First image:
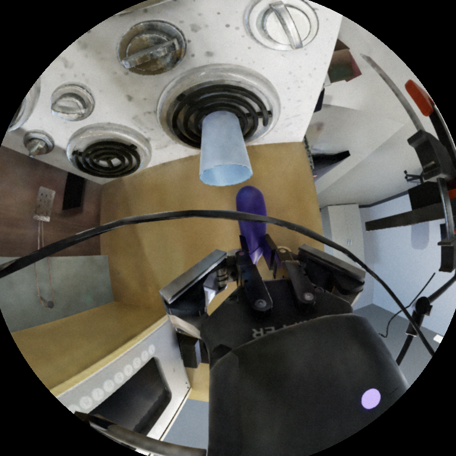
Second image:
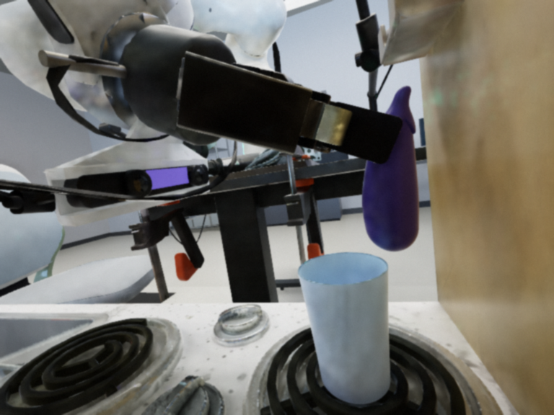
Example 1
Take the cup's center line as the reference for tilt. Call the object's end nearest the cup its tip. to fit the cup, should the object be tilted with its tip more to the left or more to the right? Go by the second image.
right
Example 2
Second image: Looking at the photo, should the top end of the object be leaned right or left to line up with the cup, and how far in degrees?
Left, 5°
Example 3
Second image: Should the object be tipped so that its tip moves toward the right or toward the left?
Its tip should move toward the right.
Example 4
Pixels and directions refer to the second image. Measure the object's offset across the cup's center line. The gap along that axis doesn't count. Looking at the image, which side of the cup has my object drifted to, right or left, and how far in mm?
Right, 29.0 mm
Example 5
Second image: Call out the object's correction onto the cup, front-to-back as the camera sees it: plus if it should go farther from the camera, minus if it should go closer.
-19.7 mm
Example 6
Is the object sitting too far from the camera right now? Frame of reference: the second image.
Yes
